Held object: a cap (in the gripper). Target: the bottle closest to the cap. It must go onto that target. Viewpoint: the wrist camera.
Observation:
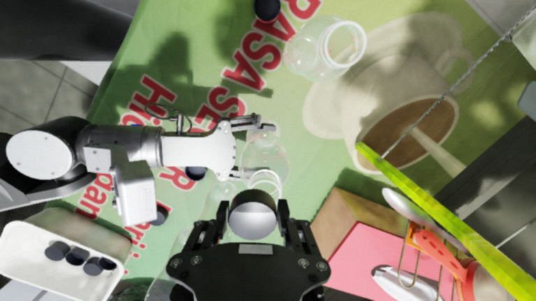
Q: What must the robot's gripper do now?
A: Shift the cap 10 mm right and 2 mm farther from the camera. Then slide it straight on.
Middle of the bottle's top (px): (264, 195)
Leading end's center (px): (253, 208)
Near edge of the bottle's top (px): (265, 180)
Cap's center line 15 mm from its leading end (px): (252, 219)
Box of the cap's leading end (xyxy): [230, 188, 276, 226]
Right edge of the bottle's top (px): (281, 195)
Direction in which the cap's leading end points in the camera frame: [-0.03, -0.37, 0.93]
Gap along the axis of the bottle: 24 mm
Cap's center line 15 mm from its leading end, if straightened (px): (252, 219)
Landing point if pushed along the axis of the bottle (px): (254, 193)
